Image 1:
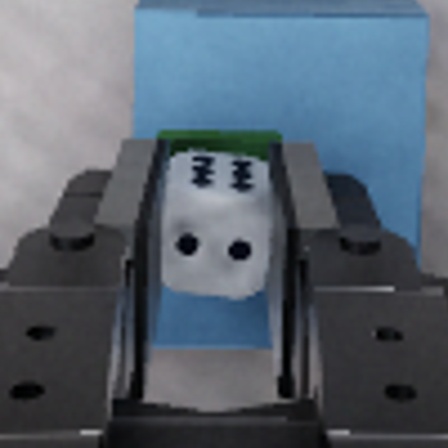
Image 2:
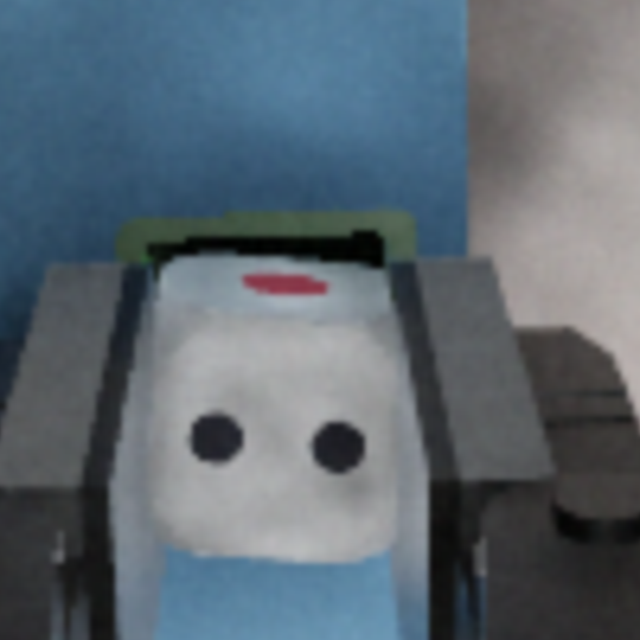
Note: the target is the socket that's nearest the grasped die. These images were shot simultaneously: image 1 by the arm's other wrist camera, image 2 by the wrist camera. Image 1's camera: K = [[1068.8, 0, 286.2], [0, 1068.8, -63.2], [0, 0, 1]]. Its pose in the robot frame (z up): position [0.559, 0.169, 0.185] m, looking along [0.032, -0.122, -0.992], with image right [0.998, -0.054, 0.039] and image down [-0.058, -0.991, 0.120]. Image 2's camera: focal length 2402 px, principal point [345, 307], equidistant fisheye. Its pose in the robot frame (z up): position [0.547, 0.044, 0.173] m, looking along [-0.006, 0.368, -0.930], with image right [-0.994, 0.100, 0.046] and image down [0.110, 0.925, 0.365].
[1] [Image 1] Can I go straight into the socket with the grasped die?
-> Not yet. Swing the grasped die's tail end 6° towards the camera, pivoting on its leading end. Turn it 7° counterclockwise, as seen from its tail end. Then guide it straight in.
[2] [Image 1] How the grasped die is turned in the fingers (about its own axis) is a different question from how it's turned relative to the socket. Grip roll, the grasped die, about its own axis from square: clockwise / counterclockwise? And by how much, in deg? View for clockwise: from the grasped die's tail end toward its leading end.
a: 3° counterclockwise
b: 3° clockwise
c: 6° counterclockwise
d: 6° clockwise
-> d
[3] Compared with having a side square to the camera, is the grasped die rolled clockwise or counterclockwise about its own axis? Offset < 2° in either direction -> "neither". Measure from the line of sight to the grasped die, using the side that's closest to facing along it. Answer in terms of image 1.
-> clockwise
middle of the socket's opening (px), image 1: [218, 192]
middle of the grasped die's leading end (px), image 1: [216, 199]
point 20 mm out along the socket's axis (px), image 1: [214, 242]
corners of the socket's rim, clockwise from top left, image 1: [165, 140], [272, 141], [270, 243], [164, 242]
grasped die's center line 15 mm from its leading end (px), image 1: [214, 246]
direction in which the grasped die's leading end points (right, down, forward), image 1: [-0.04, -0.22, 0.98]
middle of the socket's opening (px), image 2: [271, 352]
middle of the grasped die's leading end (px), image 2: [273, 370]
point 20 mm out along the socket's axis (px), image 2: [276, 476]
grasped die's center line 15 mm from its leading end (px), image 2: [276, 441]
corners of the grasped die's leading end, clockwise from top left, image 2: [162, 246], [403, 264], [381, 490], [147, 473]
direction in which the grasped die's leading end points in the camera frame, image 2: [-0.04, -0.27, 0.96]
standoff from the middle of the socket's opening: 3.2 mm
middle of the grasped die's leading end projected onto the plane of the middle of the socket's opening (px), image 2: [273, 352]
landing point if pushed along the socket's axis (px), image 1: [217, 192]
